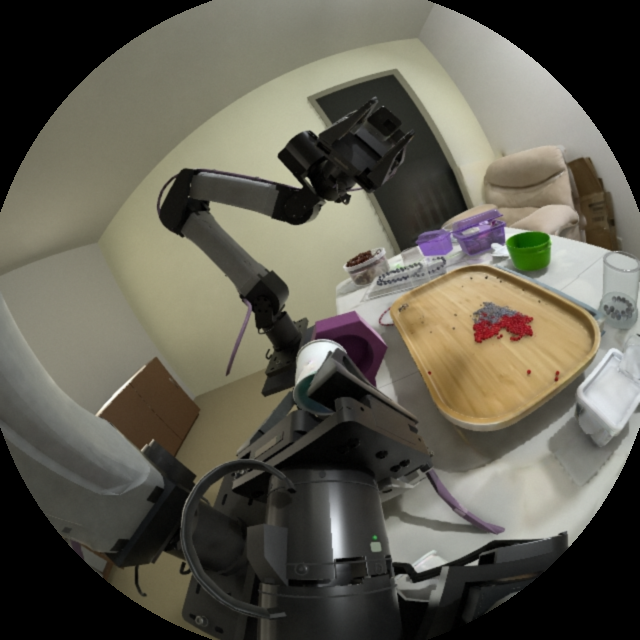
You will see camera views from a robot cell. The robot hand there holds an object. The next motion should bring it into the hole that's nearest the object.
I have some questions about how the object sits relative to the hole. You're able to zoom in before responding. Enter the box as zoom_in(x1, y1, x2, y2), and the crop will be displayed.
zoom_in(220, 260, 390, 430)
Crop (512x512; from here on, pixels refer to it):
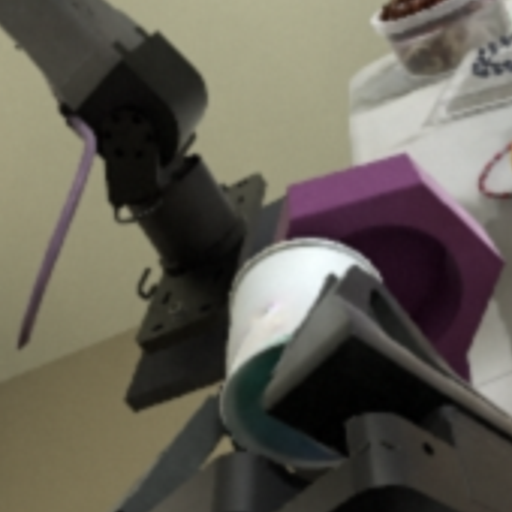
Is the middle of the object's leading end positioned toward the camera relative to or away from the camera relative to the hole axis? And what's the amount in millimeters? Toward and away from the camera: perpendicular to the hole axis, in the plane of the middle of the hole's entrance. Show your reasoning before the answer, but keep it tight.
Leading end at [307, 305], hole at [383, 299]
Gap along the axis ≈ 3.6 mm
Pushed straight in, it lands at [307, 299]
Its miss has a component of 14.8 px toward the camera
Scale that way ≈ 2.68 px/mm
Offset = 14.8 / 2.68 = 5.5 mm
Answer: Toward, 5.5 mm
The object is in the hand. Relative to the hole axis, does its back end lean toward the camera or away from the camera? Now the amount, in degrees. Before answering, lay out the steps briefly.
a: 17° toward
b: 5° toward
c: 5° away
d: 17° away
If it were straight, the object would be seen about 31° from end-on
It's seen about 36° from end-on
Its back end leans 36 - 31 = 5° away from the camera, so its leading end points toward the camera
Answer: c
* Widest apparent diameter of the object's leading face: 156 px
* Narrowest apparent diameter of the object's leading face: 125 px
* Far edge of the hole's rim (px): [394, 363]
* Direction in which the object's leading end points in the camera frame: [-0.03, -0.44, 0.90]
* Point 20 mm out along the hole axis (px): [394, 333]
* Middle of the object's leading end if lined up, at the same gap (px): [385, 304]
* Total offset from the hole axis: 24.6 mm
